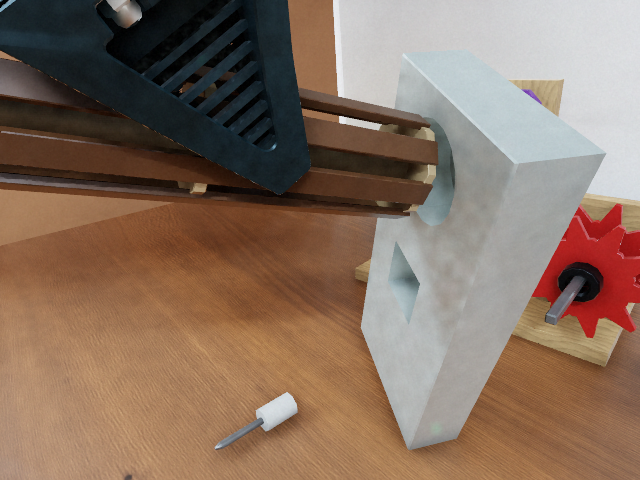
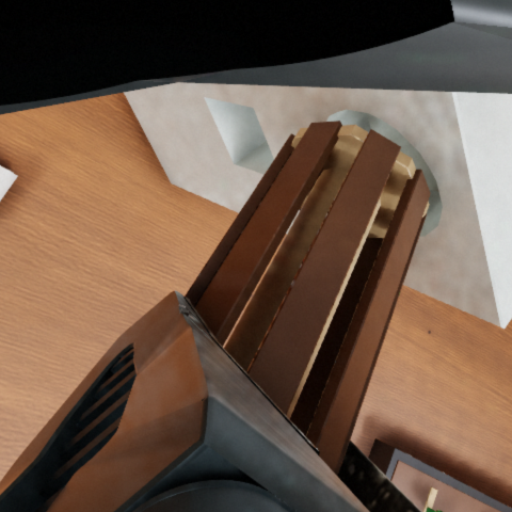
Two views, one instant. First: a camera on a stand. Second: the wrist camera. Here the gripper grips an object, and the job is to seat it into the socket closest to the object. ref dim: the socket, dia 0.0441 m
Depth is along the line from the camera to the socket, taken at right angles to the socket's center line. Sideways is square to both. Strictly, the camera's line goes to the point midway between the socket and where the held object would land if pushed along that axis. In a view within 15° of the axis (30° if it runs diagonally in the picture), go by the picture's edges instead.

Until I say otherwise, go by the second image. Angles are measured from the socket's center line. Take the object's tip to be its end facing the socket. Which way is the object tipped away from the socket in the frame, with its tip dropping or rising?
rising
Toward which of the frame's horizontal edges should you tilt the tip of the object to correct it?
Toward the bottom edge
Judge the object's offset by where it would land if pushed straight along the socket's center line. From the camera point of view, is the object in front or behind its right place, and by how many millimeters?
In front, 3.9 mm
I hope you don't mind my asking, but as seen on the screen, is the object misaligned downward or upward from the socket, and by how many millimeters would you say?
Upward, 3.3 mm
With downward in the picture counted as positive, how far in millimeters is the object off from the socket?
-3.3 mm
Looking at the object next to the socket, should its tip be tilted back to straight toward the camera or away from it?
Its tip should be tilted back toward the camera.
